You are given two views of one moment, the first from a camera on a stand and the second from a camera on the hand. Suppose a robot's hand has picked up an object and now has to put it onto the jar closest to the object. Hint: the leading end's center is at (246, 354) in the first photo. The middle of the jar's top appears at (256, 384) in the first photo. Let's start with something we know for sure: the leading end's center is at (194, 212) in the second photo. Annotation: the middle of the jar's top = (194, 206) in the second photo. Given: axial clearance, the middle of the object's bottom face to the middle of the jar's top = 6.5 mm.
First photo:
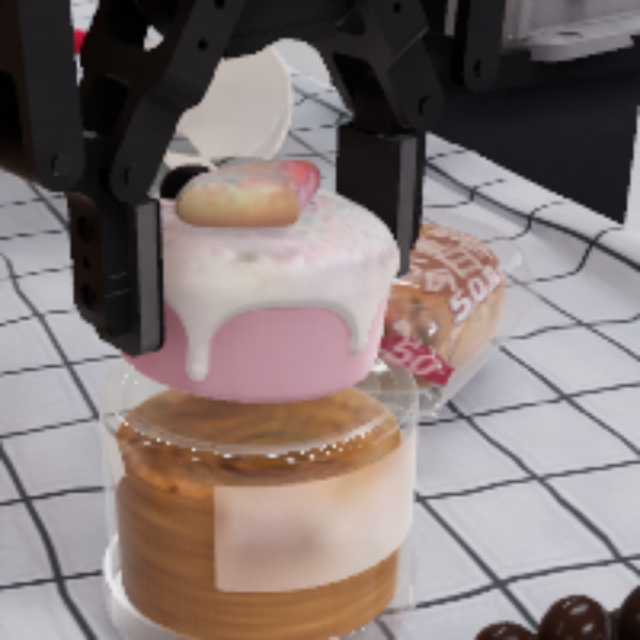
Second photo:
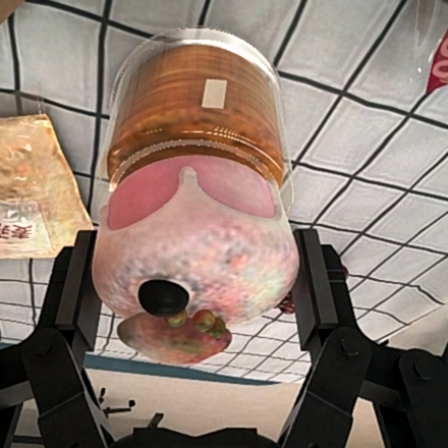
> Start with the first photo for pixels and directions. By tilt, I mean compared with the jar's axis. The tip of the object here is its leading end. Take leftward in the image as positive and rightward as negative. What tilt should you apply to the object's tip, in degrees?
-5°
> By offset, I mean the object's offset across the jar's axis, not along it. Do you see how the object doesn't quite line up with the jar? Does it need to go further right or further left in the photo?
It needs to go further right.
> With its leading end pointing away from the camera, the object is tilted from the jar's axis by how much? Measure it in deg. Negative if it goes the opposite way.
-3
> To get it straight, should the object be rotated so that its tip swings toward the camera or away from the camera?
Away from the camera
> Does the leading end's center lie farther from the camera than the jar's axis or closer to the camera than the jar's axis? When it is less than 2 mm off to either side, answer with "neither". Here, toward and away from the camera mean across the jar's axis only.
farther
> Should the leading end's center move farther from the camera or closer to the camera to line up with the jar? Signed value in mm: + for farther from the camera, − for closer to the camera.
-3.9
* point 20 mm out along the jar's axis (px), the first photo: (255, 311)
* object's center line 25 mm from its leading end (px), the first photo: (254, 261)
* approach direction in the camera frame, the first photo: [0.07, 0.86, 0.51]
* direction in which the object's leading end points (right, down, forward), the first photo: [-0.02, 0.88, 0.48]
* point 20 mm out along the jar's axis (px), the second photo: (192, 247)
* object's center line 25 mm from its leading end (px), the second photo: (199, 267)
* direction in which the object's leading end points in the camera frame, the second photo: [-0.07, -0.80, 0.59]
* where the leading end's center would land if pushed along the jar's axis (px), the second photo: (195, 199)
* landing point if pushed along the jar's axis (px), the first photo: (247, 377)
